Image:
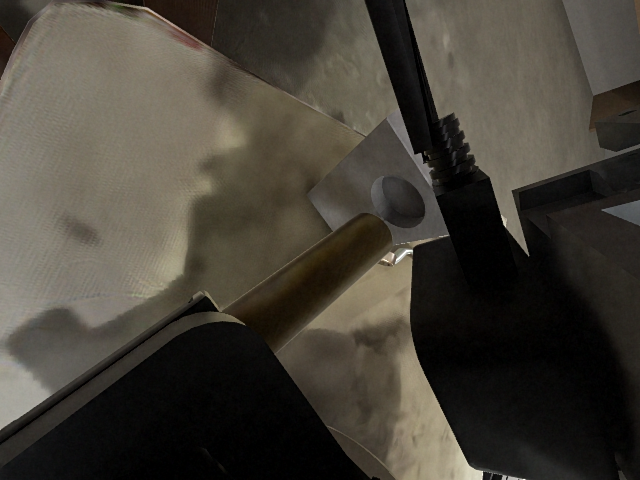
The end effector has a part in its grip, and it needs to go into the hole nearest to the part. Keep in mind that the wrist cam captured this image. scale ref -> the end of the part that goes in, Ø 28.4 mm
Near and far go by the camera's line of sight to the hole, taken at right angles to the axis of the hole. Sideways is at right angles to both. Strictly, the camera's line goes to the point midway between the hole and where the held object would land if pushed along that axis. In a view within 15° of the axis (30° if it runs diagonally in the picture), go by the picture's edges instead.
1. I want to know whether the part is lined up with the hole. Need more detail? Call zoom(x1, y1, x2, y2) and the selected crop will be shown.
zoom(200, 120, 450, 370)
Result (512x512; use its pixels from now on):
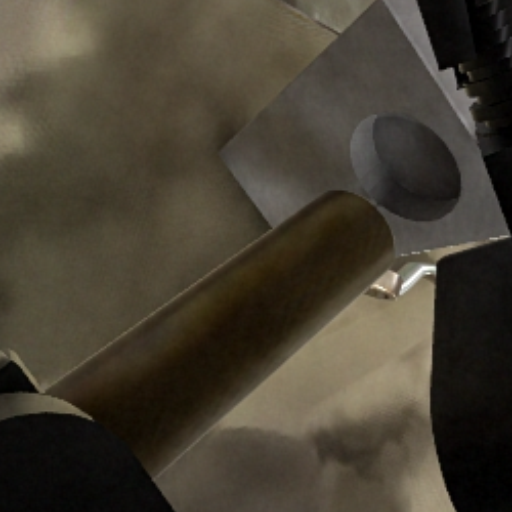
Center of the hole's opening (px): (401, 170)
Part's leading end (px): (357, 229)
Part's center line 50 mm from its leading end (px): (227, 332)
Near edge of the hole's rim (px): (437, 134)
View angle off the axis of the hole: 48°
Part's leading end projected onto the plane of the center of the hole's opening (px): (379, 209)
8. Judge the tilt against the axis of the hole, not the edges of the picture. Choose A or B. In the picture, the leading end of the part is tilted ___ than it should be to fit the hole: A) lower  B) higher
A
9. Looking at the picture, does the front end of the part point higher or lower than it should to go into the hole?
lower
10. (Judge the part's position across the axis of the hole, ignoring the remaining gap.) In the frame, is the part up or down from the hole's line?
It's down from the line in the frame.
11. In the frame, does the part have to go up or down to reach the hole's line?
It has to go up in the frame.
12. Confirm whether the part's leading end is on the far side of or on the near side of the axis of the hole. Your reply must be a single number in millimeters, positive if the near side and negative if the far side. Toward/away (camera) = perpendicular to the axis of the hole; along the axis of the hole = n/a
-17.8
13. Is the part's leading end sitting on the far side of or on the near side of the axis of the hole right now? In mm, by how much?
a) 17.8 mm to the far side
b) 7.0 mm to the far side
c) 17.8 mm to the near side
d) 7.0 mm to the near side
a
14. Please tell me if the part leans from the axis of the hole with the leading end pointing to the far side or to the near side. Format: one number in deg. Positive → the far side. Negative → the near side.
+5
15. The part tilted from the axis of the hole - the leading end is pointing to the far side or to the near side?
Far side
